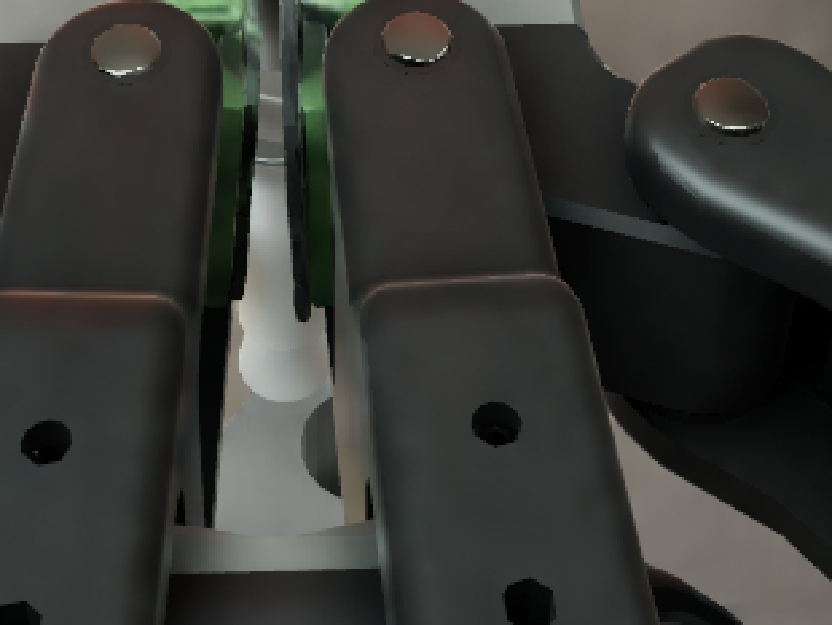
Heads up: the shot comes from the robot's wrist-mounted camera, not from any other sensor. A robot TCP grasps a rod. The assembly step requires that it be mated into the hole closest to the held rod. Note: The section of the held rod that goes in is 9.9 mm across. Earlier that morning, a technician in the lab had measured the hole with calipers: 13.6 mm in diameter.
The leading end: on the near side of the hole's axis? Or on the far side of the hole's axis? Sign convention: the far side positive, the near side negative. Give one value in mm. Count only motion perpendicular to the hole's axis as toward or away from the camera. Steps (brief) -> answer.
Leading end at (285, 371), hole at (361, 444)
Gap along the axis ≈ 16.3 mm
Pushed straight in, it lands at (287, 463)
Its miss has a component of 19.1 px to the near side
Scale that way ≈ 8.23 px/mm
Offset = 19.1 / 8.23 = 2.3 mm
So: -2.3

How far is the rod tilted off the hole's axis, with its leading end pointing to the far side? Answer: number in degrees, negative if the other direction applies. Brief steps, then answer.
If it were straight, the rod would be seen about 35° from end-on
It's seen about 36° from end-on
Its tail end leans 36 - 35 = 1° to the far side, so its leading end points to the near side
So: -1
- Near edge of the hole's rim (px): (362, 502)
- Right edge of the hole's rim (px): (423, 444)
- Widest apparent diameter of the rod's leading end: 89 px
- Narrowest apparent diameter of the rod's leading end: 77 px
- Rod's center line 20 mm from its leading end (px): (283, 245)
